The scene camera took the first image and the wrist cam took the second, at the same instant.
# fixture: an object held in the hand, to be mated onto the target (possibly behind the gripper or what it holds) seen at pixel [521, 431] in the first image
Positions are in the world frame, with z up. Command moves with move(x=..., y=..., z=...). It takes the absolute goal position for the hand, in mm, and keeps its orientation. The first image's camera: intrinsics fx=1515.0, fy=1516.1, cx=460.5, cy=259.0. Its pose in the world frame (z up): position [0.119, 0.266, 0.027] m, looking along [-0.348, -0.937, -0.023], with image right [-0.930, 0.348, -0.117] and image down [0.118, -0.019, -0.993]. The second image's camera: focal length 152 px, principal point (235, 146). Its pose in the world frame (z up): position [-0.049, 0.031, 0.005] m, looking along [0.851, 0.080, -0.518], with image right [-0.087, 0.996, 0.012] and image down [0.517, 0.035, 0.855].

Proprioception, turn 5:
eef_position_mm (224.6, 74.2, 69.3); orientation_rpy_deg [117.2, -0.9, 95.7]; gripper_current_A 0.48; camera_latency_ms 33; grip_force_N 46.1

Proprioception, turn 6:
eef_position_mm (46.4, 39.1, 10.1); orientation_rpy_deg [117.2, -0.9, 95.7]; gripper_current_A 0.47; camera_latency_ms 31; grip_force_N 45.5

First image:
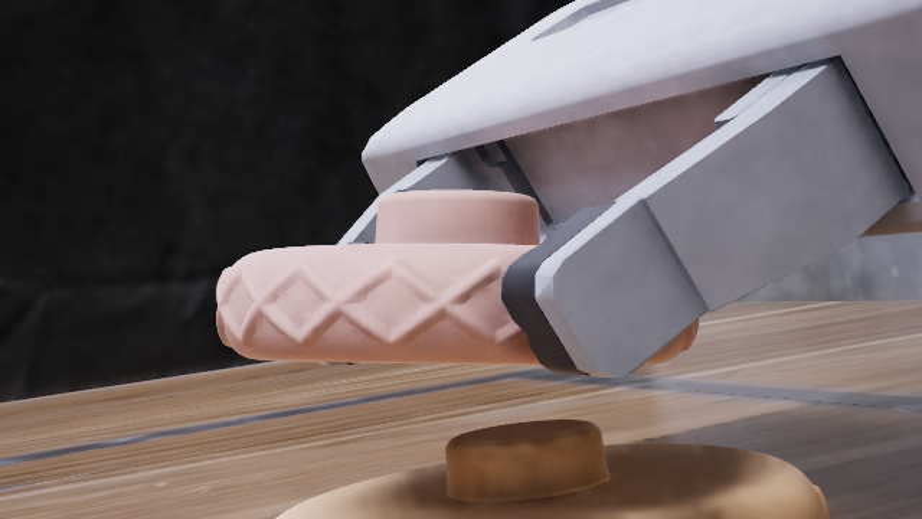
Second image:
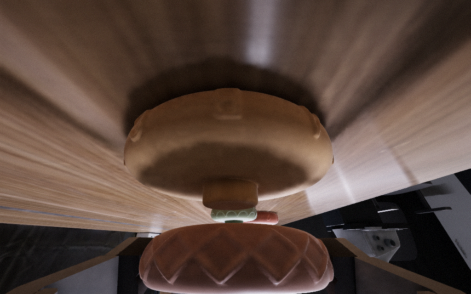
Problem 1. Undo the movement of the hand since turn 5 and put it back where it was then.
move(x=224.6, y=74.2, z=69.3)
